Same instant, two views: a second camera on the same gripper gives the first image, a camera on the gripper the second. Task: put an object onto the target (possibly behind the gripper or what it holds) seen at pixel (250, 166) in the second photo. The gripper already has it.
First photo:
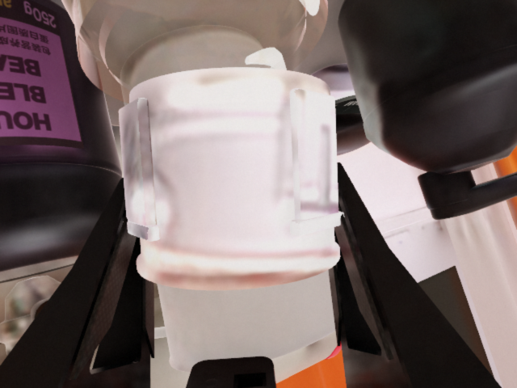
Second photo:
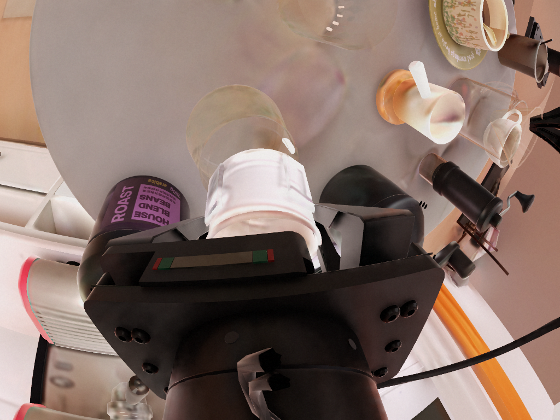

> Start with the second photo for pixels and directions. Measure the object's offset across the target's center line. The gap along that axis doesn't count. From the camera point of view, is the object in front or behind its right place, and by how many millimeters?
Behind, 10.5 mm
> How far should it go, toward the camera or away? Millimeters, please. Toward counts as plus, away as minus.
+10.5 mm
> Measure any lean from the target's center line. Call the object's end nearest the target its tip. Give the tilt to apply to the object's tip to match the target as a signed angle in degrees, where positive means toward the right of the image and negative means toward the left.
-15.1°
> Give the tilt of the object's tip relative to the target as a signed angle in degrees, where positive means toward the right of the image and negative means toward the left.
+15.1°
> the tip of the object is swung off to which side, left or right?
right
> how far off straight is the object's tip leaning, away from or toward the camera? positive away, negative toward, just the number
-8.4°
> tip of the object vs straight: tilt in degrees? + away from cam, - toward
-8.4°
